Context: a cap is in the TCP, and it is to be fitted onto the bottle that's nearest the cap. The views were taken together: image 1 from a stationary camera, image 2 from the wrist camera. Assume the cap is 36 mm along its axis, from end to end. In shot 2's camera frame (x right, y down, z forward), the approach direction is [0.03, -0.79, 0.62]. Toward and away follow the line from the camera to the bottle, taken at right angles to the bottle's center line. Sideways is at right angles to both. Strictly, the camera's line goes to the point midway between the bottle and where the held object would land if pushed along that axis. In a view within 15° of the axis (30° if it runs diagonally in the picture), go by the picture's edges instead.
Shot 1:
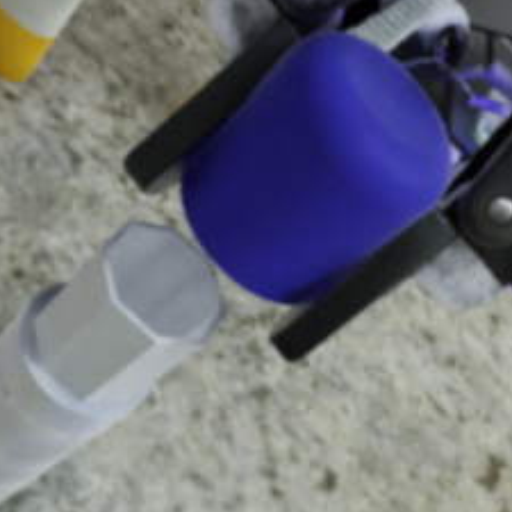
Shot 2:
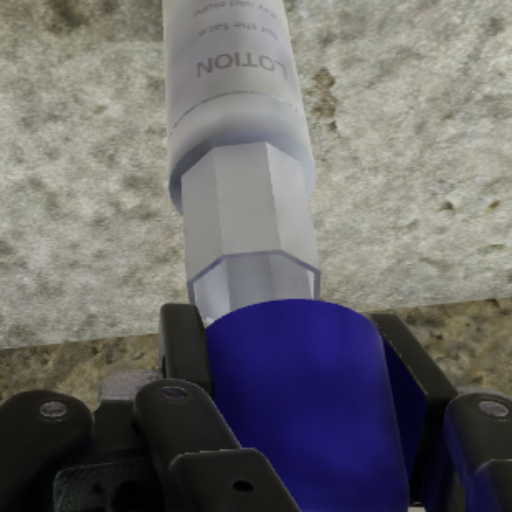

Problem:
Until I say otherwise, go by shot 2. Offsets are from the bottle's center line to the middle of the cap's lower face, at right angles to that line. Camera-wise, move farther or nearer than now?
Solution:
Farther

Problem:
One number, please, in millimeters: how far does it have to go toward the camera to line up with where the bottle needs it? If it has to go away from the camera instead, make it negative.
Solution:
-7.2 mm

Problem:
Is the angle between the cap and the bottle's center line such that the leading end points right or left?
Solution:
Right

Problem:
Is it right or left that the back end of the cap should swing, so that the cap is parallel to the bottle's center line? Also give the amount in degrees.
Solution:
Right, 2°
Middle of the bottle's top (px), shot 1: (166, 280)
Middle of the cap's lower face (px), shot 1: (258, 223)
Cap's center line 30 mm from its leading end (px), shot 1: (368, 123)
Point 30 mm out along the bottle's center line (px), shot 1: (257, 201)
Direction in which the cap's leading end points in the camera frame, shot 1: [-0.59, 0.45, 0.67]
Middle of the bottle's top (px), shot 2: (253, 293)
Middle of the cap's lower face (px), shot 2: (285, 355)
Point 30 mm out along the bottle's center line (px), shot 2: (267, 415)
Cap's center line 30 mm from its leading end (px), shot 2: (300, 501)
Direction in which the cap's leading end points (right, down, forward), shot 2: [0.06, -0.78, 0.62]
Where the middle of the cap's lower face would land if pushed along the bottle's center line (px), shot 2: (273, 270)
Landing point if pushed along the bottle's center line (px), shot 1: (196, 275)
